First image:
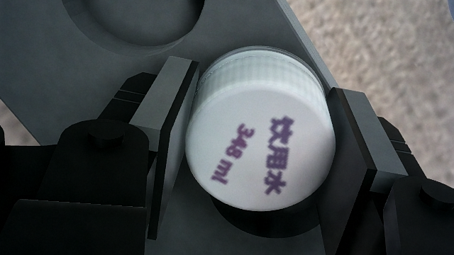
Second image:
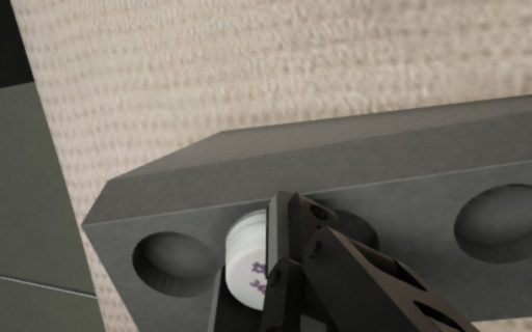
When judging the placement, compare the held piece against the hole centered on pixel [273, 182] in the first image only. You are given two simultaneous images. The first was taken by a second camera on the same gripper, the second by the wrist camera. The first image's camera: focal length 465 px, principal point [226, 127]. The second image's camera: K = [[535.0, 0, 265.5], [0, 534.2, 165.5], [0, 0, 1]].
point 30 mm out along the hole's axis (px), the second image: [330, 311]

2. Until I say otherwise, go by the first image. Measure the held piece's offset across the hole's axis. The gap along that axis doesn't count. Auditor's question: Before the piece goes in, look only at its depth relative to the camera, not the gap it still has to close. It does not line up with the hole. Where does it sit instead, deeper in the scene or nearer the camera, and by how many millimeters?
Nearer the camera, 21.4 mm

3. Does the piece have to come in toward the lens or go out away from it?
out
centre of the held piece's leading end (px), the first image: [258, 110]

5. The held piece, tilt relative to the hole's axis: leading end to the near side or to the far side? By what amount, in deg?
near side, 5°

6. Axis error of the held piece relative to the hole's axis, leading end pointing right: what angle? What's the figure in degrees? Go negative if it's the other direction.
-2
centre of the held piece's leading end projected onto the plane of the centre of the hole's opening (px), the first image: [259, 104]

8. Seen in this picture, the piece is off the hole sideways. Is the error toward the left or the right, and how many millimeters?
Toward the left, 4.8 mm

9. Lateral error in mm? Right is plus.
-4.8 mm
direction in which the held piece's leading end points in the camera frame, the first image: [0.07, -0.47, 0.88]
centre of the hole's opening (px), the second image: [330, 247]
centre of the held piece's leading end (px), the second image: [269, 243]
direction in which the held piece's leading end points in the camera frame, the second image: [0.01, -0.55, 0.84]
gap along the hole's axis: 3.9 mm
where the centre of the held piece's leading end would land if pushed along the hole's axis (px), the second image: [270, 236]

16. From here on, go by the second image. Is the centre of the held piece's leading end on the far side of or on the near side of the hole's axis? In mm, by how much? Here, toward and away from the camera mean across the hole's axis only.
near side, 3.0 mm

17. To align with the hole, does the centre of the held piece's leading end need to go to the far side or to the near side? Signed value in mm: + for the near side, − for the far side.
-3.0
